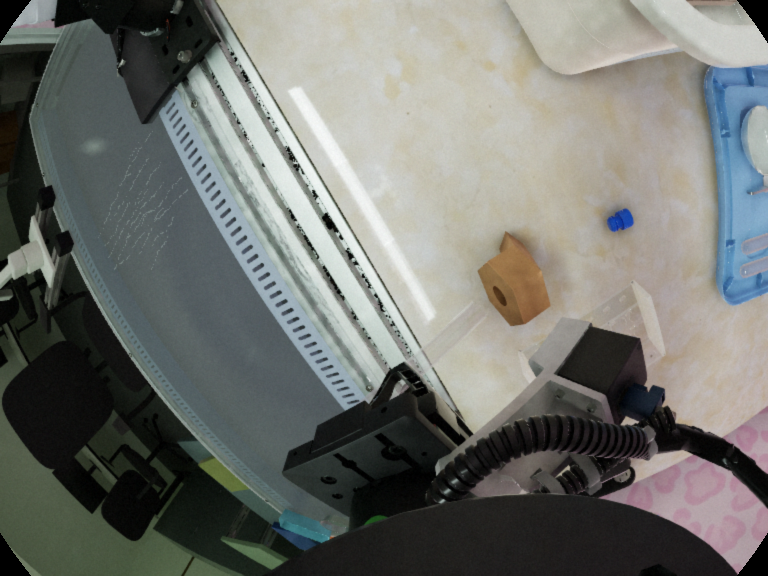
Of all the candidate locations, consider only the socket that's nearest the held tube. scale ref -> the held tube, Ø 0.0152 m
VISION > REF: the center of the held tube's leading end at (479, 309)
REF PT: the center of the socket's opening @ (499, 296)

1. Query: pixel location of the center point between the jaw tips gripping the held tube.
(405, 375)
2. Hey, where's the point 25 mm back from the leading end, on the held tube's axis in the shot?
(453, 333)
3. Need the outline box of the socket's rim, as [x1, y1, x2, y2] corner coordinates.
[493, 286, 506, 306]
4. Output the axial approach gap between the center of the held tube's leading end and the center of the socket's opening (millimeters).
16.8 mm
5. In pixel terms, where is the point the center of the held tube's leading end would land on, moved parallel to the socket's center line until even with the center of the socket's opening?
(498, 296)
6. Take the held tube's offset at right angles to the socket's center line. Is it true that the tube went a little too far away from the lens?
Yes
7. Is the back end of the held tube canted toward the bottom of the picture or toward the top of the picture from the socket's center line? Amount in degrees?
down, 11°
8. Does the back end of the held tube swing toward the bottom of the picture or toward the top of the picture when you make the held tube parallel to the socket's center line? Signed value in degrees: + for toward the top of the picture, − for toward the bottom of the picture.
11
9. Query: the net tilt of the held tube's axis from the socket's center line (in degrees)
11°
